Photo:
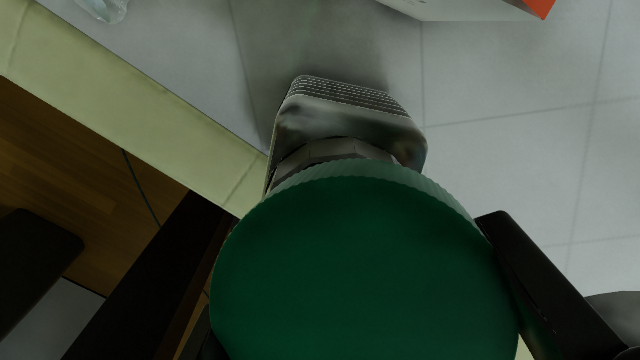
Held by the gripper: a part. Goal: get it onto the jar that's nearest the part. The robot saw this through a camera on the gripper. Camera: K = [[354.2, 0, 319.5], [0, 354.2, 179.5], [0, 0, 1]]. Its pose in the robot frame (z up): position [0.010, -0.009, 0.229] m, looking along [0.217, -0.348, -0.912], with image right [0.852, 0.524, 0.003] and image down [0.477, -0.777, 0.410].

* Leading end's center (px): (357,280)
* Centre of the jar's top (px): (340,230)
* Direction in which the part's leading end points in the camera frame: [0.15, -0.20, 0.97]
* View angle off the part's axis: 27 degrees
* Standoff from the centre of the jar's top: 35.0 mm
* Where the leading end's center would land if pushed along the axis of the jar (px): (347,215)
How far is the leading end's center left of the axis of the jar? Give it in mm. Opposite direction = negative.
-3.3
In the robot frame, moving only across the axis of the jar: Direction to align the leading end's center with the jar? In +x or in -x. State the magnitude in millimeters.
+x, 1.2 mm
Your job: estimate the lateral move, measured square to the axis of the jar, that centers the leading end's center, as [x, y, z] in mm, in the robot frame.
[1.2, -6.6, 0.0]
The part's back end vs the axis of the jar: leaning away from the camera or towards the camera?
Towards
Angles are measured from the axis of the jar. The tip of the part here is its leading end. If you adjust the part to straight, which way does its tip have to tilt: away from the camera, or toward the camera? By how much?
Toward the camera, 14 degrees
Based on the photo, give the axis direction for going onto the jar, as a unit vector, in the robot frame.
[0.00, 0.00, -1.00]
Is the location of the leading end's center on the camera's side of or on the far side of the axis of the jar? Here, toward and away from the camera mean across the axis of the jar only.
Camera's side
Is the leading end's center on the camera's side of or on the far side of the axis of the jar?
Camera's side
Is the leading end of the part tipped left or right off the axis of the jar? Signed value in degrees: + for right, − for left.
7
